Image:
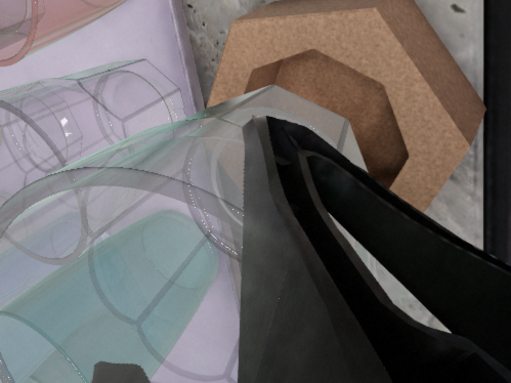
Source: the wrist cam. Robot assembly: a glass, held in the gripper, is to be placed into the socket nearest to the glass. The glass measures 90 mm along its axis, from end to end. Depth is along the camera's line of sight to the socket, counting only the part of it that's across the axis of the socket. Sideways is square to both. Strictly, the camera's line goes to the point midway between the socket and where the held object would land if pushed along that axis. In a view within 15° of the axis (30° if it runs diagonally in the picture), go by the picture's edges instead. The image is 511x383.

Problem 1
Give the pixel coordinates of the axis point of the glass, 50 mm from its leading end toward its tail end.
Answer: (222, 257)
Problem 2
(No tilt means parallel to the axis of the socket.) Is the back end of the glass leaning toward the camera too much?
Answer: Yes
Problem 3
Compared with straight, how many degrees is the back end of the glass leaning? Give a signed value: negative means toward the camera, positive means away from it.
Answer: -12°
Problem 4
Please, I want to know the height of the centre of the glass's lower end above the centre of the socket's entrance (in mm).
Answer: 39 mm
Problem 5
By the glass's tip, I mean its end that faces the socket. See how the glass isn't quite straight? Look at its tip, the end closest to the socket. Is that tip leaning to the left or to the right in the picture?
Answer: Left
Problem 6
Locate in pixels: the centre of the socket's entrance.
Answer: (313, 139)
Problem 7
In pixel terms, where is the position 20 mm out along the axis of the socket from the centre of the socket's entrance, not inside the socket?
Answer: (292, 161)
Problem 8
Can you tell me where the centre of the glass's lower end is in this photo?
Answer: (274, 179)
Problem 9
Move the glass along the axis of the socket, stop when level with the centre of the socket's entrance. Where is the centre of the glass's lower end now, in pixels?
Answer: (318, 133)
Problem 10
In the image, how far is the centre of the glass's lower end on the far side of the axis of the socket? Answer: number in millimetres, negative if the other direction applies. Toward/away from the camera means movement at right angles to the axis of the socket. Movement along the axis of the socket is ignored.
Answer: -4
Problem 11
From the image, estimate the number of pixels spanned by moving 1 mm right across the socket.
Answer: 2.5
